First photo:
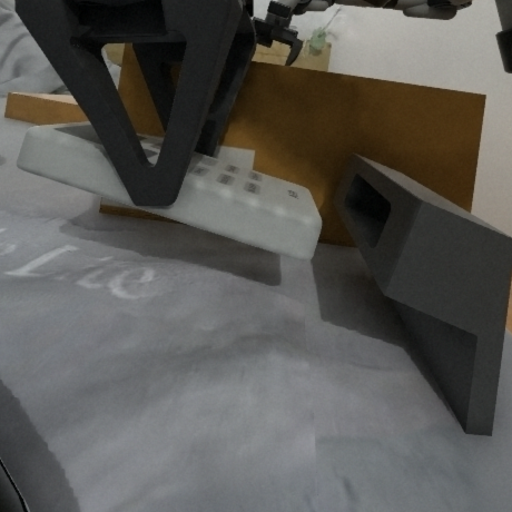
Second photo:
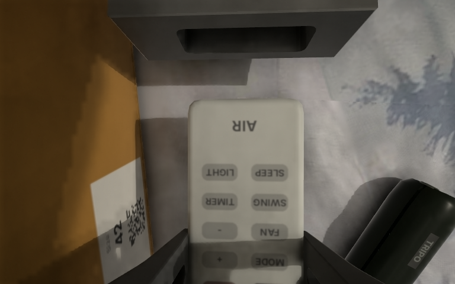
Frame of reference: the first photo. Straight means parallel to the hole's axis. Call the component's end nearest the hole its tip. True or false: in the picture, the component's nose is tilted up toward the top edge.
True
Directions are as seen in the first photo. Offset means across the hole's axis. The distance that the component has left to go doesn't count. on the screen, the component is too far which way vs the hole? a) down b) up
a
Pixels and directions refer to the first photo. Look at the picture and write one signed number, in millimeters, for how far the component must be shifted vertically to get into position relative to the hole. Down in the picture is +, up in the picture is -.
-15.0 mm
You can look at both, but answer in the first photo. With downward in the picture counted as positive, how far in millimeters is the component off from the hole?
+15.0 mm
